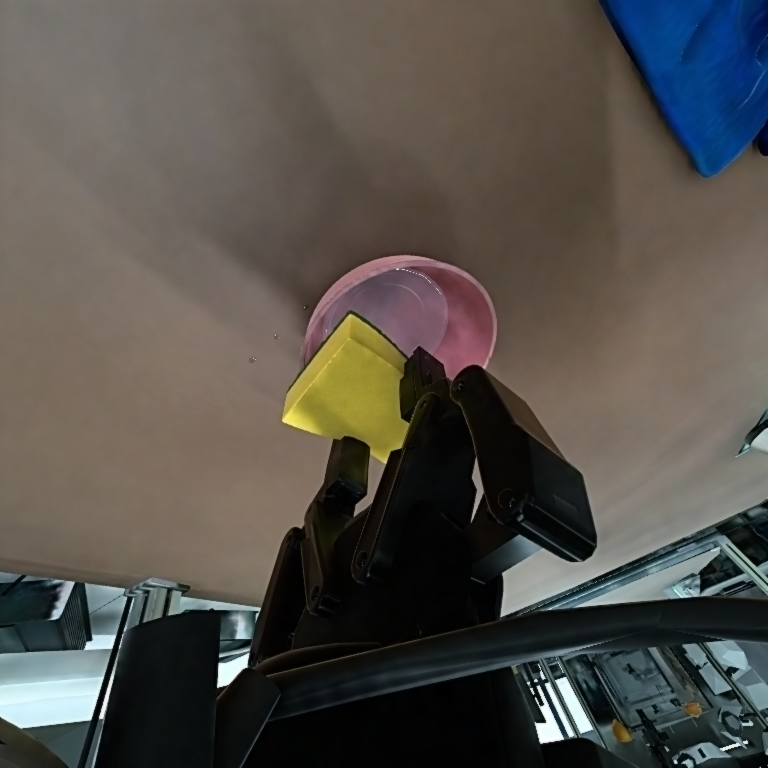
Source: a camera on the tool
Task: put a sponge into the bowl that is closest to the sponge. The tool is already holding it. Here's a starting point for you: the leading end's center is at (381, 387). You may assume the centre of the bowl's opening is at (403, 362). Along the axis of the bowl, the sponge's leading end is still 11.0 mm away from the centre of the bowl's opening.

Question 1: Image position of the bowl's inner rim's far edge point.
(424, 419)
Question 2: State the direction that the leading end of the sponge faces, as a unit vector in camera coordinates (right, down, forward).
[-0.09, -0.63, 0.77]
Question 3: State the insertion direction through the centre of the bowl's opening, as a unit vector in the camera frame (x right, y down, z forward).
[-0.24, -0.64, 0.73]
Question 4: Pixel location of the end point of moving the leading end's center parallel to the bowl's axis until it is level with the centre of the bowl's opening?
(378, 377)
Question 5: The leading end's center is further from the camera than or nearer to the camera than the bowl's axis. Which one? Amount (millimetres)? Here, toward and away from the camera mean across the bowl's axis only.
3.3 mm further
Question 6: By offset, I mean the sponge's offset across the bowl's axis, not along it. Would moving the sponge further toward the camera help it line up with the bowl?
Yes
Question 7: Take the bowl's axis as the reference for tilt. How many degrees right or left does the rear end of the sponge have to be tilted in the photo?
8° right.
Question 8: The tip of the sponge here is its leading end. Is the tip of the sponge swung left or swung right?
It's swung right.
